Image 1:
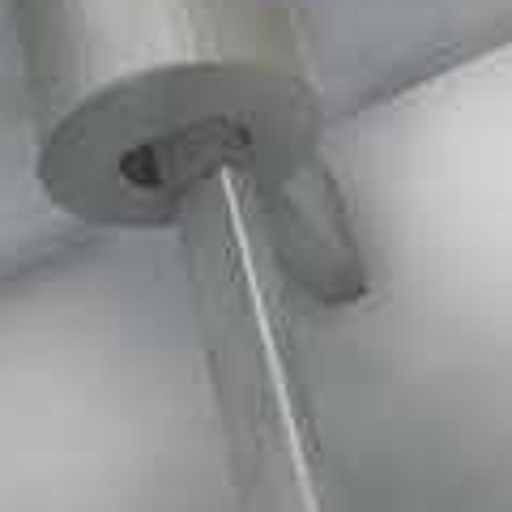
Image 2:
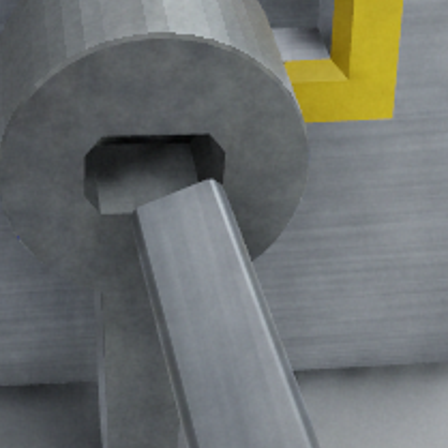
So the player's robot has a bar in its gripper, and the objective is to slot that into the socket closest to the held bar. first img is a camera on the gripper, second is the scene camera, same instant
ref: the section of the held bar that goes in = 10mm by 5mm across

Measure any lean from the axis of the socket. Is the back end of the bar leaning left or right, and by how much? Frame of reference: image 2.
Right, 3.0°
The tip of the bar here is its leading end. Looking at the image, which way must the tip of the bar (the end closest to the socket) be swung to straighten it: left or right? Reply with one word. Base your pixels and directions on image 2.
right
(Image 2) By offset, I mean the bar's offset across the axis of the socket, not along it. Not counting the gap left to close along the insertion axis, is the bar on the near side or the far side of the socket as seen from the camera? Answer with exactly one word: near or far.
far
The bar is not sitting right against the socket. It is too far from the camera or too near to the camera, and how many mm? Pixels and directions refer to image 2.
Too far from the camera, by 0.9 mm.
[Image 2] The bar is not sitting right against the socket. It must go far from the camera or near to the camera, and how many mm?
Near to the camera, by 0.9 mm.
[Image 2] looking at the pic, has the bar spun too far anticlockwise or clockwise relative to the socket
anticlockwise
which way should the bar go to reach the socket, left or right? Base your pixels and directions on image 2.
left
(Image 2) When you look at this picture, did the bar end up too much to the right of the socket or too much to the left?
right
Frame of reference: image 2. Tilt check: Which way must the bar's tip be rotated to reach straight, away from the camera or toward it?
The tip must be rotated 4.7° toward the camera.
